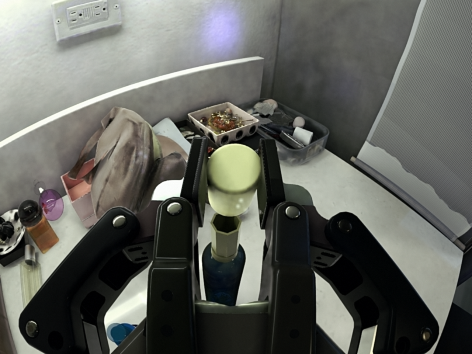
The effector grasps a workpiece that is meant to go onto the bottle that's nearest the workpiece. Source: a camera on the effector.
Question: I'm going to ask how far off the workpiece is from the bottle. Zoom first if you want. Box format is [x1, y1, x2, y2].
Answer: [170, 110, 320, 260]
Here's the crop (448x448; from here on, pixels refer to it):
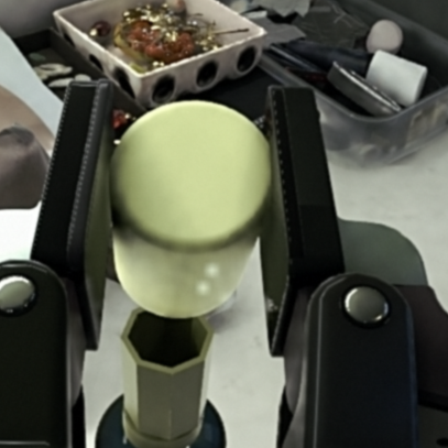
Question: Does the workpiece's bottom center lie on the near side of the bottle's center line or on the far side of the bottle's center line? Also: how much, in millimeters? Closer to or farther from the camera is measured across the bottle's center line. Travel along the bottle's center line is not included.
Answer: near side, 2.2 mm
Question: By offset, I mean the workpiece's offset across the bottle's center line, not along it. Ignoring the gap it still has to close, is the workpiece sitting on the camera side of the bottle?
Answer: Yes
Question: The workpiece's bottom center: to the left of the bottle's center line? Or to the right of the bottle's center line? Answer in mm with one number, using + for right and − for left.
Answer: 1.9
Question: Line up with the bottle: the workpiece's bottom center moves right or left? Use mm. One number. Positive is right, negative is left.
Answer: -1.9
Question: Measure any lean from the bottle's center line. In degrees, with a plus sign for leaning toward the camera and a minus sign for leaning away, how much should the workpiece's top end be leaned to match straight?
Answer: -22°
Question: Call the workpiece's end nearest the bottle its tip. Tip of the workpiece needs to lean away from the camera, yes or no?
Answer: No
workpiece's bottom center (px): (180, 256)
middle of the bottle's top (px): (168, 334)
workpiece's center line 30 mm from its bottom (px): (186, 186)
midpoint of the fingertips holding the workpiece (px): (190, 127)
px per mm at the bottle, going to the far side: 3.6
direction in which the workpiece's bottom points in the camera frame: [-0.05, 0.42, 0.90]
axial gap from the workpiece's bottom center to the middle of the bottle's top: 28.3 mm
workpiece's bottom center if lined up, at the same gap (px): (171, 247)
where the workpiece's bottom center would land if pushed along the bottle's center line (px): (176, 343)
